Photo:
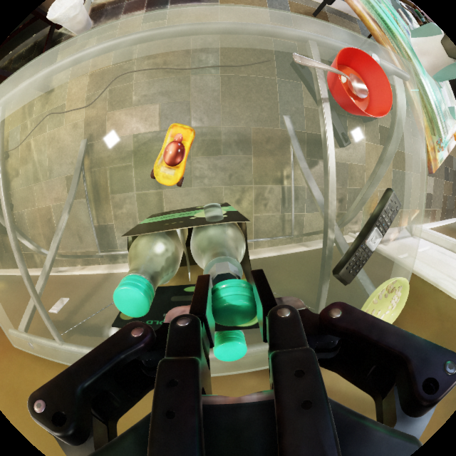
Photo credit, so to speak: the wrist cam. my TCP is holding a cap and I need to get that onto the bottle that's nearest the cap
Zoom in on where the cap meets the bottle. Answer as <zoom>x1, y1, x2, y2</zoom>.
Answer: <zoom>180, 240, 280, 340</zoom>
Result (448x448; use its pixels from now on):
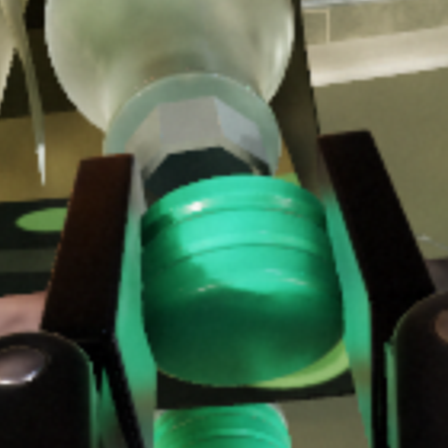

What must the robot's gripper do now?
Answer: Tilt the cap's rear end 4° right and 19° toward the camera, pivoting on its leading end. Move the cap 2.7 mm left and 2.3 mm toward the camera. Then push it straight on.

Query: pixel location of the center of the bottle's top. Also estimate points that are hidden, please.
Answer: (203, 202)

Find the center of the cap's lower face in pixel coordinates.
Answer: (231, 237)

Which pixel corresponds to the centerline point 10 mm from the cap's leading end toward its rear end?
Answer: (239, 302)

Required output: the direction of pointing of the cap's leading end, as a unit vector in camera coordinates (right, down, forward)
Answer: [-0.09, -0.57, 0.82]

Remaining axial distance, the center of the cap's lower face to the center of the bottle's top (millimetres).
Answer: 6.0 mm

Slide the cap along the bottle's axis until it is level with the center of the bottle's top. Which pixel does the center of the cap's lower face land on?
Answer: (225, 212)
